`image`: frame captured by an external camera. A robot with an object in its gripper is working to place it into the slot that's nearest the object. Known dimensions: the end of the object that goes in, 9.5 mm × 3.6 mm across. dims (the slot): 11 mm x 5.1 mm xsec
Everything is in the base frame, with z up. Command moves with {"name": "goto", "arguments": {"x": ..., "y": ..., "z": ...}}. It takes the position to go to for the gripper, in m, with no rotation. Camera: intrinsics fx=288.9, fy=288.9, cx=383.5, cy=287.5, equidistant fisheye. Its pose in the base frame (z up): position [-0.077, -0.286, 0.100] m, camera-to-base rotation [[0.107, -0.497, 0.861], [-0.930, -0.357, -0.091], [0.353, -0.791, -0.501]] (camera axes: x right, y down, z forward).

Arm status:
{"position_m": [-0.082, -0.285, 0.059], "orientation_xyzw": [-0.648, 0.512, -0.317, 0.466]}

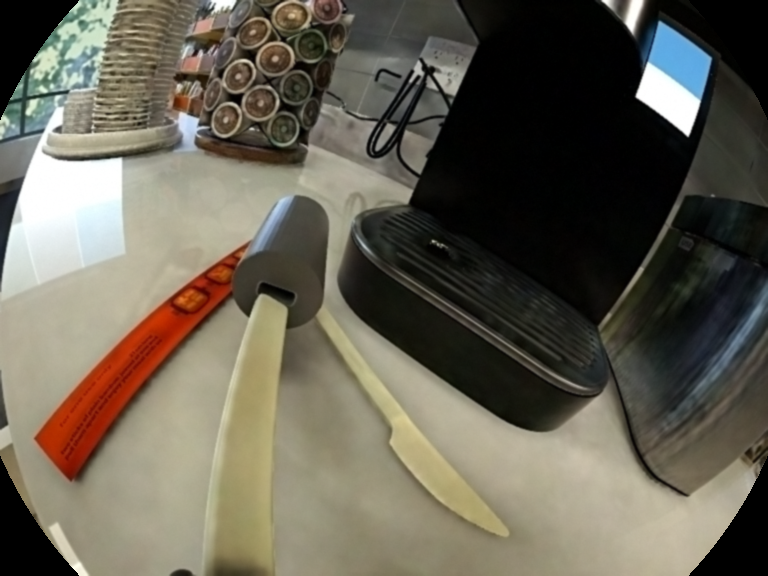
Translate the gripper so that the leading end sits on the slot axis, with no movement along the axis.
{"name": "goto", "arguments": {"x": -0.082, "y": -0.285, "z": 0.059}}
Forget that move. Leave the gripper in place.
{"name": "goto", "arguments": {"x": -0.082, "y": -0.285, "z": 0.059}}
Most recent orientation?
[-0.648, 0.512, -0.317, 0.466]
